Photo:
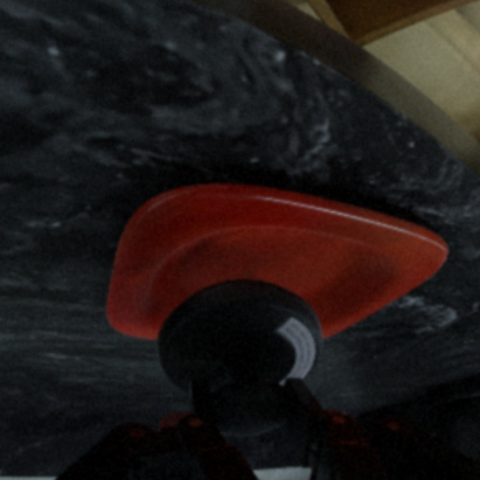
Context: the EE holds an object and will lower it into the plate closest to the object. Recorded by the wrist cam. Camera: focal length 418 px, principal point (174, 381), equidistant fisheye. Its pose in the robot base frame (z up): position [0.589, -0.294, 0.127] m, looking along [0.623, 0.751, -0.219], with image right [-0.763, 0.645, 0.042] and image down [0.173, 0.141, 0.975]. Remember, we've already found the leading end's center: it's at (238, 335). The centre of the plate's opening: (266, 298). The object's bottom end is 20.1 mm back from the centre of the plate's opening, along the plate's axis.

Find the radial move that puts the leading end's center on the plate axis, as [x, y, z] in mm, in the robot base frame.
[-9.9, 13.6, 0.0]
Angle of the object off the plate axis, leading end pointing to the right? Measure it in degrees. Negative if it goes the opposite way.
-4
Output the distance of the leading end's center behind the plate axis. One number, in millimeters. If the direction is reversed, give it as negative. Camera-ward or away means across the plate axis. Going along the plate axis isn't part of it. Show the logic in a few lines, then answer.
Leading end at (238, 335), plate at (266, 298)
Gap along the axis ≈ 20.1 mm
Pushed straight in, it lands at (234, 295)
Its miss has a component of 6.0 px toward the viewer
Scale that way ≈ 0.81 px/mm
Offset = 6.0 / 0.81 = 7.4 mm
Final answer: -7.4
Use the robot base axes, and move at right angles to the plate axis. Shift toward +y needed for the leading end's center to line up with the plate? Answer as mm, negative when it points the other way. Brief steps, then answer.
Move to the right ≈ 15.1 mm, along [-0.88, 0.47, 0.00]
Move away from the viewer ≈ 7.4 mm, along [0.47, 0.88, 0.00]
y: 15.1 × 0.47 + 7.4 × 0.88 = 13.6 mm
Final answer: 13.6
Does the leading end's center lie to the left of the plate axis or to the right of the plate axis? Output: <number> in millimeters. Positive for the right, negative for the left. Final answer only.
-15.1
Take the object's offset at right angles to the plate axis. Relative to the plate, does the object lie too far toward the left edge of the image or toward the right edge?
It lies too far toward the left edge.
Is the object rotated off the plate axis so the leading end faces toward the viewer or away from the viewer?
Away
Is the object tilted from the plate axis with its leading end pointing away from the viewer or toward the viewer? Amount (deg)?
Away, 25 degrees
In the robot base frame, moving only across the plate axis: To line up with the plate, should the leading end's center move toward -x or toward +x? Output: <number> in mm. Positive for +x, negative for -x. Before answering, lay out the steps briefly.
Move to the right ≈ 15.1 mm, along [-0.88, 0.47, 0.00]
Move away from the viewer ≈ 7.4 mm, along [0.47, 0.88, 0.00]
x: 15.1 × -0.88 + 7.4 × 0.47 = -9.8 mm
Final answer: -9.8
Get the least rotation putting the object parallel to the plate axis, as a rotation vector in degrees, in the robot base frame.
[-20, 15, 0]
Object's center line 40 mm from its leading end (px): (248, 407)
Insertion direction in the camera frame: [-0.04, -0.97, 0.22]
